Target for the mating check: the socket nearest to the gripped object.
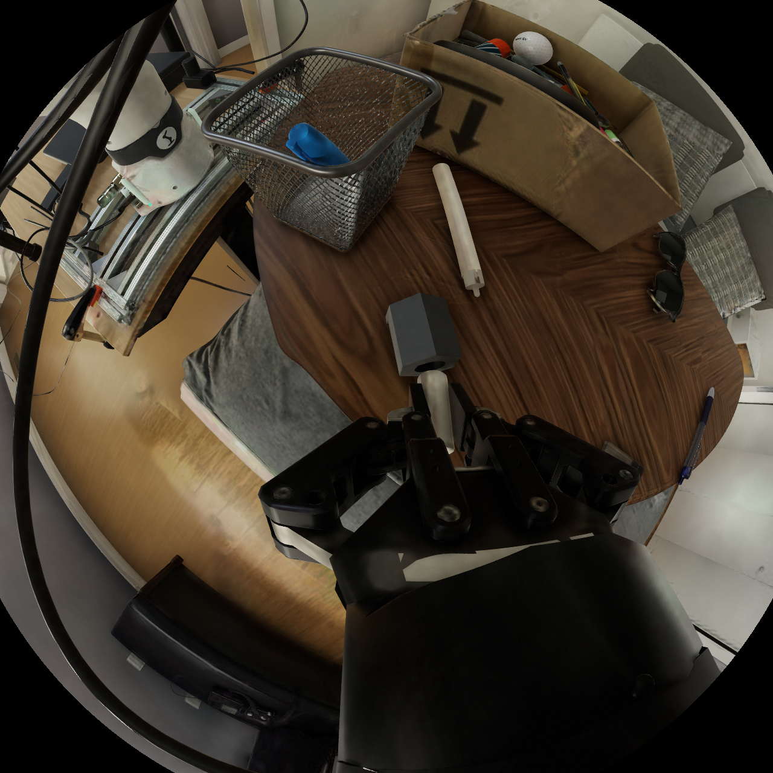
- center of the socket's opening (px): (429, 366)
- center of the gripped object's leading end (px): (431, 377)
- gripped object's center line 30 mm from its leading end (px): (435, 424)
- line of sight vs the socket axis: 74°
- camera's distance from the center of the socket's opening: 18.0 cm
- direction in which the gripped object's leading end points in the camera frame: [-0.01, -0.87, 0.50]
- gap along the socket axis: 6.3 mm
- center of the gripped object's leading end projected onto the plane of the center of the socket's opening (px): (429, 367)

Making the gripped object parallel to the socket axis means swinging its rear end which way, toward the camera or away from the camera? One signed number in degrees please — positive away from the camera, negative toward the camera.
18

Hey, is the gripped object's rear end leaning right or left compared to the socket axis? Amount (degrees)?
left, 6°

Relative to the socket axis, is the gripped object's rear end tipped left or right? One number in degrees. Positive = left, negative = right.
6
